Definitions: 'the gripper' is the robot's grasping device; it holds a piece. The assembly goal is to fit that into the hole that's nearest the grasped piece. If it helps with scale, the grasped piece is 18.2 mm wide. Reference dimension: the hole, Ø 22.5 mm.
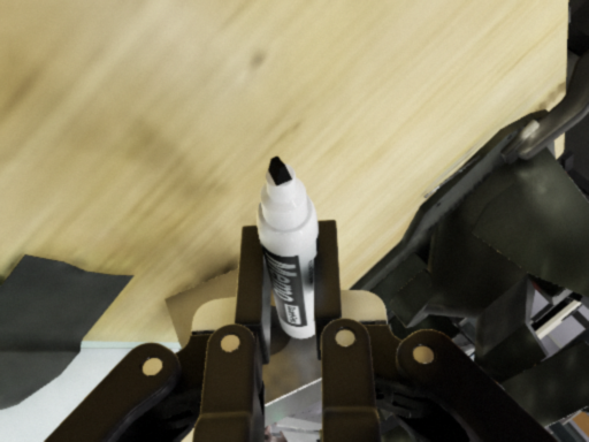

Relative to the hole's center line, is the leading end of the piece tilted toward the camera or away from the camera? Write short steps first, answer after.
If it were straight, the piece would be seen about 21° from end-on
It's seen about 17° from end-on
Its rear end leans 21 - 17 = 4° toward the camera, so its leading end points away from the camera
Final answer: Away

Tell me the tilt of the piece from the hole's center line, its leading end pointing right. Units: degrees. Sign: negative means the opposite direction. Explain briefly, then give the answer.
Leading end at (301, 317)
50 mm back along its center line: (294, 271)
If it were straight, that would be at (296, 262)
The difference has a component of 3.3 px left
At about 3.03 px/mm, that's 3.3 / 3.03 = 1.1 mm
Its rear end leans asin(1.1 / 50) = 1° that way, so its leading end points right
Final answer: 1

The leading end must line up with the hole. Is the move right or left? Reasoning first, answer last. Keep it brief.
Leading end at (301, 317), hole at (265, 329)
Gap along the axis ≈ 7.8 mm
Pushed straight in, it lands at (302, 324)
Its miss has a component of 37.1 px right
Scale that way ≈ 2.35 px/mm
Offset = 37.1 / 2.35 = 15.8 mm
Final answer: Left
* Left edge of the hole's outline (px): (239, 335)
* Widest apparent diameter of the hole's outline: 53 px
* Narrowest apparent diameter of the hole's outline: 50 px
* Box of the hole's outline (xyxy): [239, 305, 291, 355]
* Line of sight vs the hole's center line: 20°
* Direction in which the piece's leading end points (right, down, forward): [0.06, 0.46, 0.88]
